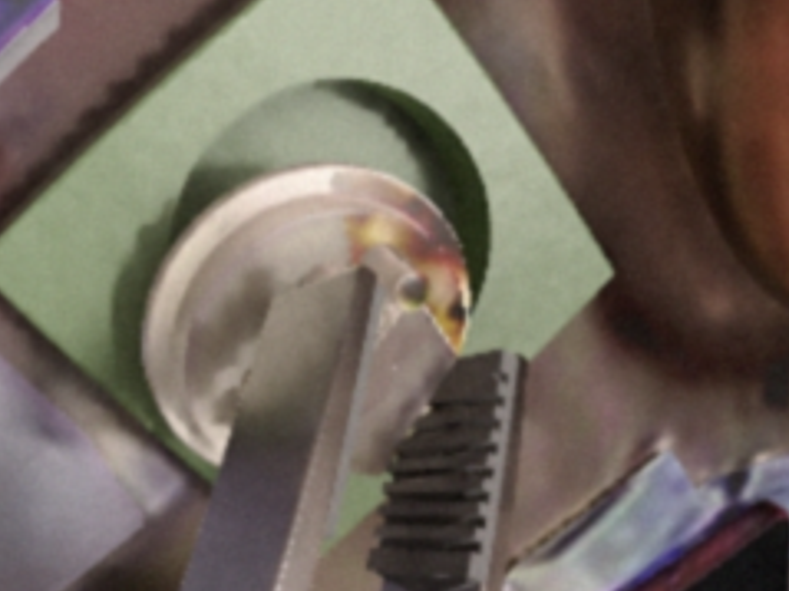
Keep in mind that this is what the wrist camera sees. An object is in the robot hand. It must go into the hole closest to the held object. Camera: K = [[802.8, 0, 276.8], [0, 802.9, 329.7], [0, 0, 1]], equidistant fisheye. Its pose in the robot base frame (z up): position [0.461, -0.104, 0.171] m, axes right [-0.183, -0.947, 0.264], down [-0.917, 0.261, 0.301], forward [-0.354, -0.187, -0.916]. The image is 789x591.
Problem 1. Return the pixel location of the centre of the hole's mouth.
[341, 251]

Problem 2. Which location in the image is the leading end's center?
[310, 327]

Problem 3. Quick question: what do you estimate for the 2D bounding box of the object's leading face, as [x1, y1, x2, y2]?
[142, 161, 459, 468]

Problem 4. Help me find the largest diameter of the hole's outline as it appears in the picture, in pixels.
341 px

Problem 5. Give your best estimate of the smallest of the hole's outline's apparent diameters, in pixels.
313 px

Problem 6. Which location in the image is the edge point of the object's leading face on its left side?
[141, 345]

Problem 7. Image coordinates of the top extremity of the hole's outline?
[343, 77]

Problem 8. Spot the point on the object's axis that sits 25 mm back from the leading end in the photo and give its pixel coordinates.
[360, 387]

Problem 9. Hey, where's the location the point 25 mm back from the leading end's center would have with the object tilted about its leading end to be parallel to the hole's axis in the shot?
[354, 370]

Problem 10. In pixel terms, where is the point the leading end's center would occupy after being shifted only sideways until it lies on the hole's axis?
[353, 259]

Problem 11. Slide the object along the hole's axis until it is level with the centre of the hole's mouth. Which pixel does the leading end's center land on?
[300, 316]

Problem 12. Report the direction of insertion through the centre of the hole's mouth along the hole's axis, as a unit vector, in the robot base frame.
[0.00, 0.00, -1.00]

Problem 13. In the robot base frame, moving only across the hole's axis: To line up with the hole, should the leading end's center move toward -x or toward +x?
+x

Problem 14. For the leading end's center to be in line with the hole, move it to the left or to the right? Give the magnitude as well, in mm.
Right, 8.6 mm

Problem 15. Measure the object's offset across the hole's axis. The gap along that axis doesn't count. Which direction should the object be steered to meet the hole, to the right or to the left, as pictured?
It should be steered to the right.

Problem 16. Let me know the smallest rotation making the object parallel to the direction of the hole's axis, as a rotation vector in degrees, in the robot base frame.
[-1, 8, 0]

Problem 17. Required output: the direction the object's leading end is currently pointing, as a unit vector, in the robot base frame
[0.14, 0.02, -0.99]

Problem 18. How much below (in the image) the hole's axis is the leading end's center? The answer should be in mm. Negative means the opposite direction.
13.2

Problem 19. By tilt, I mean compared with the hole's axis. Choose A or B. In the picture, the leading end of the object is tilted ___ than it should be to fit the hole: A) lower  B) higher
B

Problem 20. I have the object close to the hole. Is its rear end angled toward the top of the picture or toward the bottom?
Bottom
